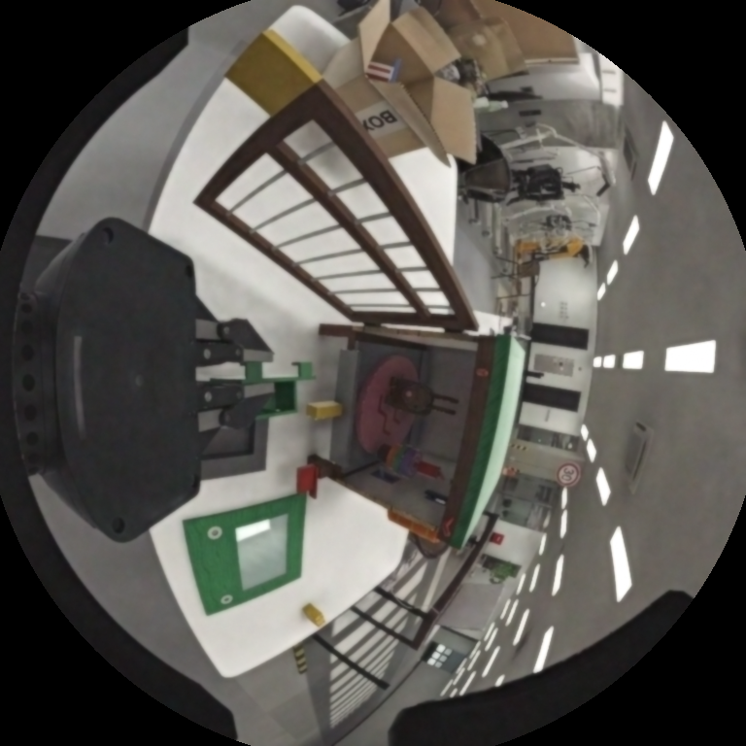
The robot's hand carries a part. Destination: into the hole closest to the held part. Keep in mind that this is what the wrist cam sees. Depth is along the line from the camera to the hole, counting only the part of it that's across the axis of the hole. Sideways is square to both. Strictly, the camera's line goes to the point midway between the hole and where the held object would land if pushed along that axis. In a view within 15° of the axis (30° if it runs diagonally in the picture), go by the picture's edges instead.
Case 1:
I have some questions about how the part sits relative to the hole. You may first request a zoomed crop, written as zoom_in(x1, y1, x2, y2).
zoom_in(100, 310, 310, 520)
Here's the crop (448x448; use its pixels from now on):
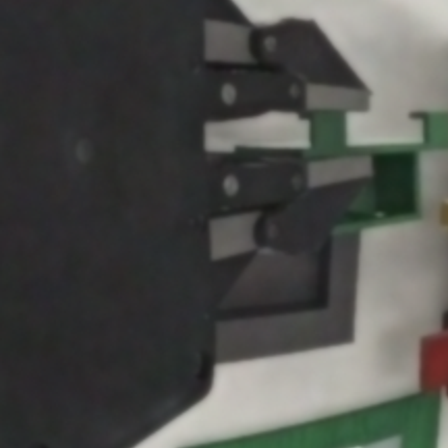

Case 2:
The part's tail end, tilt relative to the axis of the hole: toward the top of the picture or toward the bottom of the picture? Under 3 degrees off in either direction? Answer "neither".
up

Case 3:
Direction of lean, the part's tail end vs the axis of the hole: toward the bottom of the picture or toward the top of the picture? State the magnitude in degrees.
9 degrees up

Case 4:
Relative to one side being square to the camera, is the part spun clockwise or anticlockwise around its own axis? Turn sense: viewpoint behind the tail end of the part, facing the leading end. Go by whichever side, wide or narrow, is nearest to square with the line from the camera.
anticlockwise

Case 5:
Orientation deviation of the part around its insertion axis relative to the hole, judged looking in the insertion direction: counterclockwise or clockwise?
counterclockwise

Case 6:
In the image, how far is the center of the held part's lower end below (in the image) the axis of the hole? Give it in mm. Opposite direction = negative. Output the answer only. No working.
-43.4

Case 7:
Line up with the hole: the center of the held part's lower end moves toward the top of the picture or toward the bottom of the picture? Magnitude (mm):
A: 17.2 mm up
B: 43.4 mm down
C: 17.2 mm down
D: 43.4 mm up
B

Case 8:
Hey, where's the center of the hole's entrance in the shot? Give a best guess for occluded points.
(258, 276)

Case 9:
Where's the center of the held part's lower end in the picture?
(310, 182)

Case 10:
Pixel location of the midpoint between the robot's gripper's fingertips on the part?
(329, 133)

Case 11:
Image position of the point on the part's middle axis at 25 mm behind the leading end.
(344, 186)

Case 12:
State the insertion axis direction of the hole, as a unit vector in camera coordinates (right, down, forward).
[-0.79, -0.16, 0.60]

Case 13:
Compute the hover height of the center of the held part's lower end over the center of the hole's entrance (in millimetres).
15.1

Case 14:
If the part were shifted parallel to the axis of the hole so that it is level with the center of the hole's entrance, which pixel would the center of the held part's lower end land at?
(294, 173)

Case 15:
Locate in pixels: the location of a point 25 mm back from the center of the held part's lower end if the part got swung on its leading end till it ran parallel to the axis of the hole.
(340, 197)

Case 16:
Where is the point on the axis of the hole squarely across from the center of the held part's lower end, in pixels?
(272, 290)

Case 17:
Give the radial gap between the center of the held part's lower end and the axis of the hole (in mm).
45.4
